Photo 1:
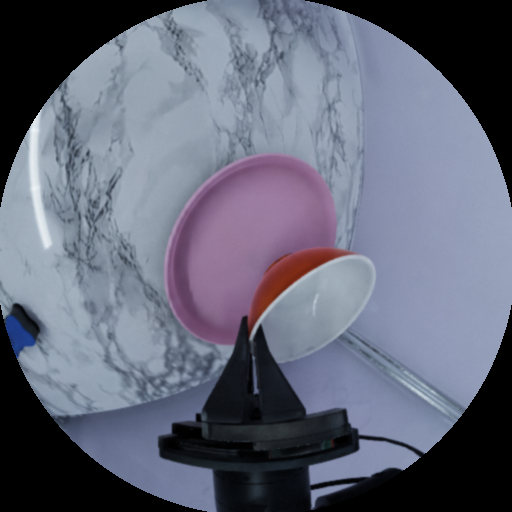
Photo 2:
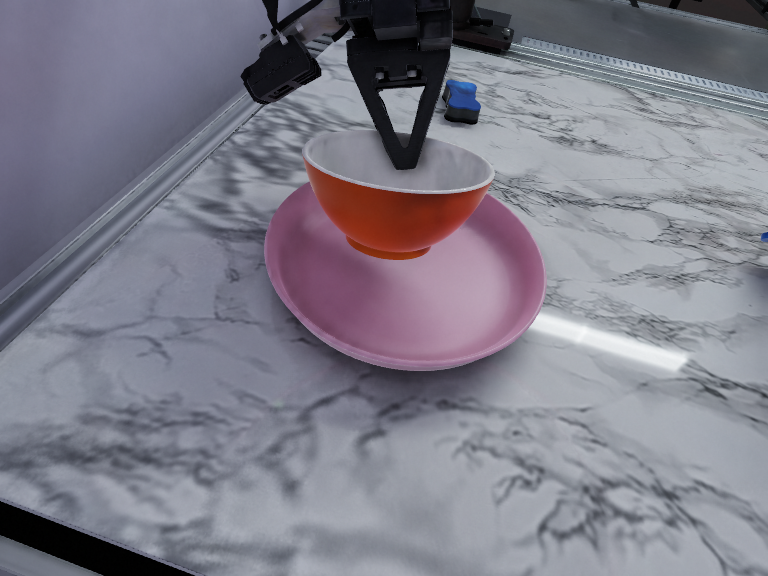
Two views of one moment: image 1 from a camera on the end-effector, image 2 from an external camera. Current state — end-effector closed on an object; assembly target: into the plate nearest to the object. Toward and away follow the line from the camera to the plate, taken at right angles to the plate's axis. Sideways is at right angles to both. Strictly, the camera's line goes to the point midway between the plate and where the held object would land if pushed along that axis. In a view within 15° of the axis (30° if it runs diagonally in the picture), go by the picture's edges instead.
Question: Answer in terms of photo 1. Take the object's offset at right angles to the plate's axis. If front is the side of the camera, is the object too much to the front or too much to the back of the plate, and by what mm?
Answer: Too much to the back, 16 mm.
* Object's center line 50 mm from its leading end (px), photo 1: [317, 315]
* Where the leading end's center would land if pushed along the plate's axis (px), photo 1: [283, 275]
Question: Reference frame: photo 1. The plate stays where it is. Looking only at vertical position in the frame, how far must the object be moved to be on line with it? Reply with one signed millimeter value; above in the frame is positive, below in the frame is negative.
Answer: +3 mm
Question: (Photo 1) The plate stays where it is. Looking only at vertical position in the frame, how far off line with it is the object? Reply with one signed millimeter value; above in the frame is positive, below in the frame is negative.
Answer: -3 mm
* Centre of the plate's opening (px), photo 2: [408, 243]
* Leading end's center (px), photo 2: [388, 238]
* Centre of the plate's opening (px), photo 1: [276, 266]
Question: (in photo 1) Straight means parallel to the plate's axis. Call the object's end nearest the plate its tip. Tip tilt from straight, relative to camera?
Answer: 8° away from the camera.
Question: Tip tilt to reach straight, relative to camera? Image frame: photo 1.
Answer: 8° toward the camera.
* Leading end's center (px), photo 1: [289, 279]
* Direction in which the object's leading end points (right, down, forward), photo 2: [-0.11, 0.83, 0.54]
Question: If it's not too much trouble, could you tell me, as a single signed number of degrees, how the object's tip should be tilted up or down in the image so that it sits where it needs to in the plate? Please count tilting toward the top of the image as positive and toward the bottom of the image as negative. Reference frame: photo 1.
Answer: -13°
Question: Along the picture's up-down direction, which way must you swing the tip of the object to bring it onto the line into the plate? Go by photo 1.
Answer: Downward
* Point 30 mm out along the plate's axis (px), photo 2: [416, 210]
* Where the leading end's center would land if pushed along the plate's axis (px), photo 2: [387, 247]
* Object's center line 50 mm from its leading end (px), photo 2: [398, 166]
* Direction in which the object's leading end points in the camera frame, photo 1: [-0.33, -0.50, 0.80]
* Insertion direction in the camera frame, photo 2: [-0.12, 0.66, 0.74]
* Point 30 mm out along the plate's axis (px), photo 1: [299, 281]
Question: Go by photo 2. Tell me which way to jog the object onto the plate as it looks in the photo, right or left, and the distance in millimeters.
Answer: Right, 14 millimeters
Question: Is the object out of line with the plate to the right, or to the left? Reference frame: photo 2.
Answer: left
